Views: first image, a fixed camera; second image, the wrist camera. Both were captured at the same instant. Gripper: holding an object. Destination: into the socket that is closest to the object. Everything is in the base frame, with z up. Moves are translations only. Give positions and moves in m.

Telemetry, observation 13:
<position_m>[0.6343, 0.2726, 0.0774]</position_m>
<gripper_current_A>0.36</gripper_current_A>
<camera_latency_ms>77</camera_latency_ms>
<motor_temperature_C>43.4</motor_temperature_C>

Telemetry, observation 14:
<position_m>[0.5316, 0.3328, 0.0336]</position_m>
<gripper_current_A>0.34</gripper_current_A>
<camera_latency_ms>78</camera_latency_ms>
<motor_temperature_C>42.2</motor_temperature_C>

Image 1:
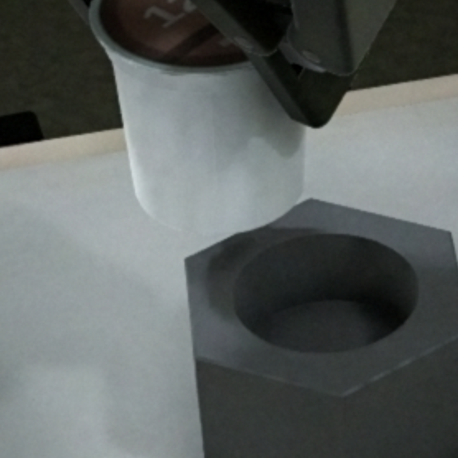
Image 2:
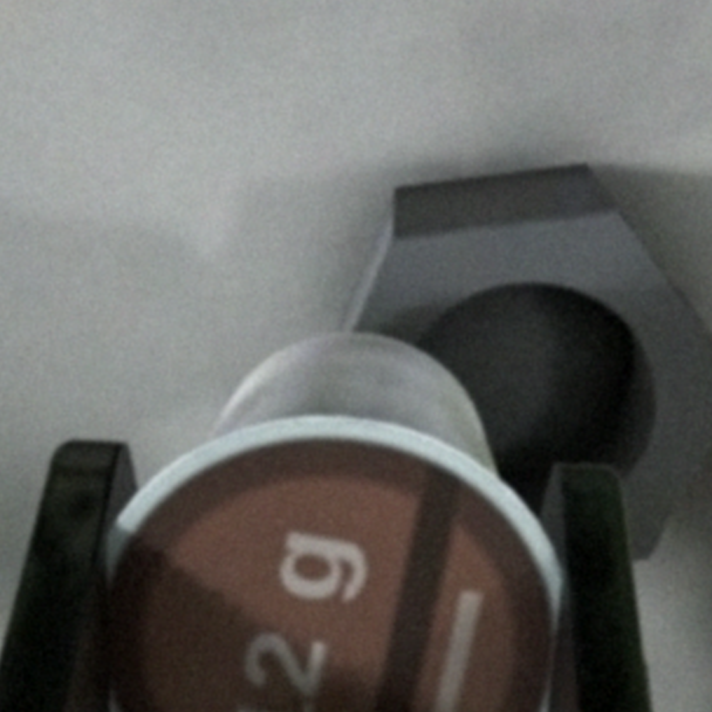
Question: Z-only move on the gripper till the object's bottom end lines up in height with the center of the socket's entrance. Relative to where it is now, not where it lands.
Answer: [0.0000, 0.0000, -0.0184]

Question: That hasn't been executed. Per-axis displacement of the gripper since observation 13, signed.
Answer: [-0.1027, 0.0602, -0.0438]
